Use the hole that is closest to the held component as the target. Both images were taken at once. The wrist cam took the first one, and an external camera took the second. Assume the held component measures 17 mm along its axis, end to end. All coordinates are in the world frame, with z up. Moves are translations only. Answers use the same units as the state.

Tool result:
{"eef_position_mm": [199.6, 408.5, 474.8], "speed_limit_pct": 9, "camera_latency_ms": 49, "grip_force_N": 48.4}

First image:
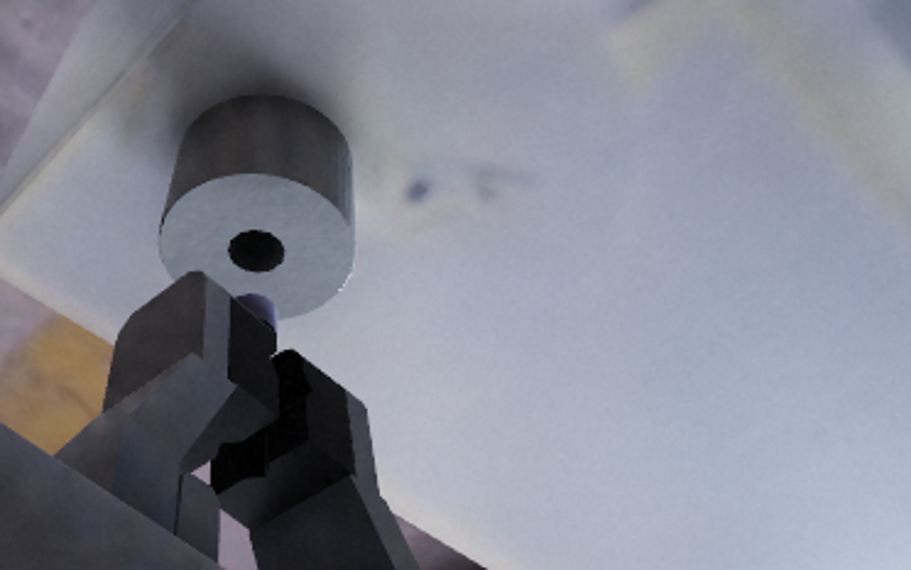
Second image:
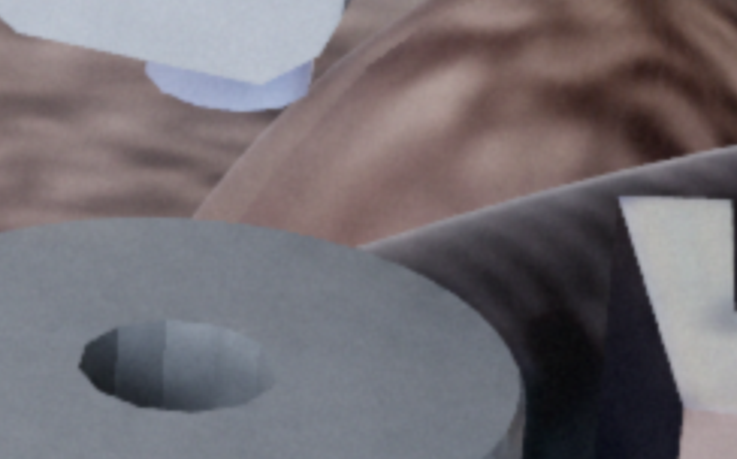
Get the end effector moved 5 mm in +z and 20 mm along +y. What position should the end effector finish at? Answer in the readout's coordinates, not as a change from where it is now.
[199.6, 428.5, 479.8]

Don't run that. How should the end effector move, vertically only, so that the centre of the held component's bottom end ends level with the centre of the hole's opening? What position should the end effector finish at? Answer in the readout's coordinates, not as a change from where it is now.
[199.6, 408.5, 459.4]
